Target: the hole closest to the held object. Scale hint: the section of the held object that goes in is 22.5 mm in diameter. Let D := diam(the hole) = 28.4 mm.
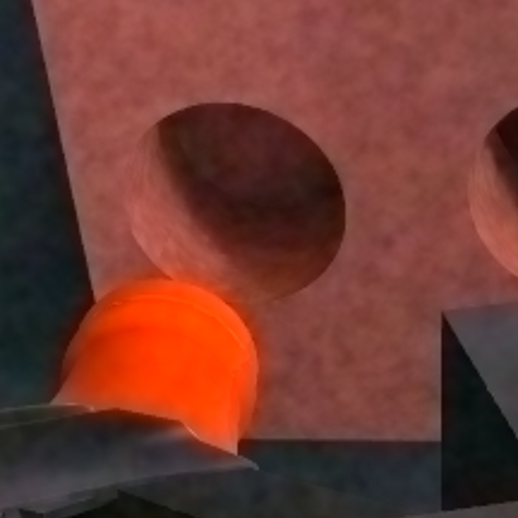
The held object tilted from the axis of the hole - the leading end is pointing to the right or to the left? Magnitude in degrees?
3° left

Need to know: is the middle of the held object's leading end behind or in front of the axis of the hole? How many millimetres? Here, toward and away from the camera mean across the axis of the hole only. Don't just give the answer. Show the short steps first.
Leading end at [166, 358], hole at [233, 205]
Gap along the axis ≈ 36.7 mm
Pushed straight in, it lands at [238, 195]
Its miss has a component of 12.1 px toward the viewer
Scale that way ≈ 6.9 px/mm
Offset = 12.1 / 6.9 = 1.8 mm
So: 1.8 mm in front

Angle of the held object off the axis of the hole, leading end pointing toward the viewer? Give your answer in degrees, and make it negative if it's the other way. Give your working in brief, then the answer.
If it were straight, the held object would be seen about 37° from end-on
It's seen about 31° from end-on
Its back end leans 37 - 31 = 6° toward the viewer, so its leading end points away from the viewer
So: -6
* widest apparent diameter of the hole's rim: 229 px
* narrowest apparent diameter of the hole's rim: 193 px
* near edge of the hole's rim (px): [273, 113]
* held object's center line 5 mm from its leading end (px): [159, 381]
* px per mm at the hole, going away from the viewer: 6.9
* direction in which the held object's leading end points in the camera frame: [0.15, -0.46, 0.88]
